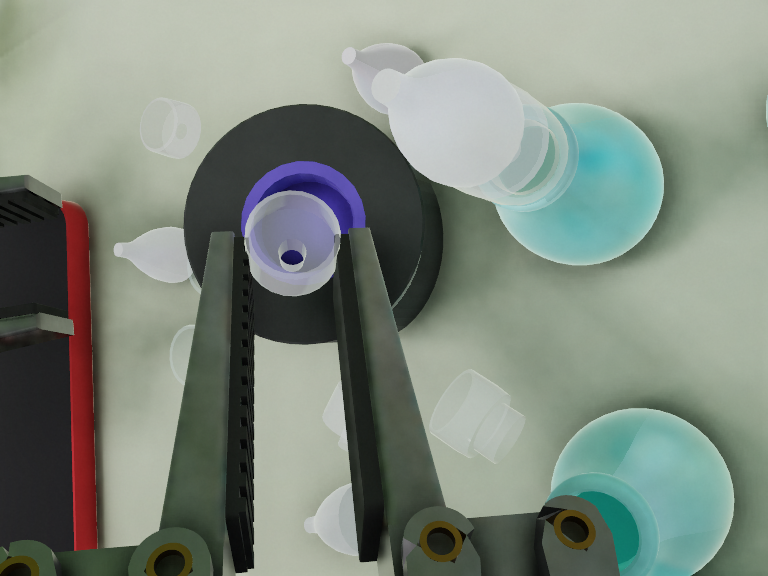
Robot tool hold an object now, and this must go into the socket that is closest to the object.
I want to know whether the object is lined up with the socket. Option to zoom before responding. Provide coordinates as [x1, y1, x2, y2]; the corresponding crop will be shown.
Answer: [140, 190, 480, 530]
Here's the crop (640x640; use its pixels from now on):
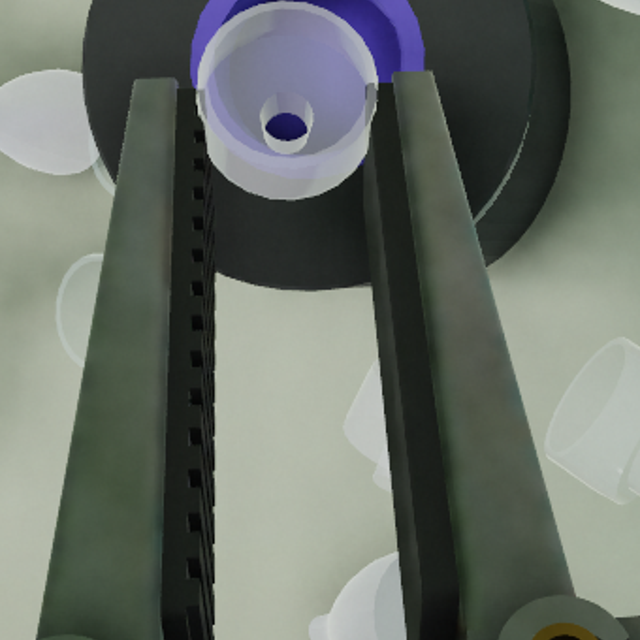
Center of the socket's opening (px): (307, 61)
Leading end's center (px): (286, 133)
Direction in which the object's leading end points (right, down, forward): [-0.13, 0.29, 0.95]
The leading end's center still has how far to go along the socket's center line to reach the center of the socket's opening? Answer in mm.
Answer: Unclear when looking along the axis: about 3 to 22 mm. A side view would help.
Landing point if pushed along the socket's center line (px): (304, 144)
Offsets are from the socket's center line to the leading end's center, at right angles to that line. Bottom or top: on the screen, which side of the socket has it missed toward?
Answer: bottom
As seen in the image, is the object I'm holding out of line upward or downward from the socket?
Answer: downward
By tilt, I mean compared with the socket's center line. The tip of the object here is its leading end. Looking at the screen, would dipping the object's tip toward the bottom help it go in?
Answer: No
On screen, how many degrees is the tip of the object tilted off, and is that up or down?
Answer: 13°, down
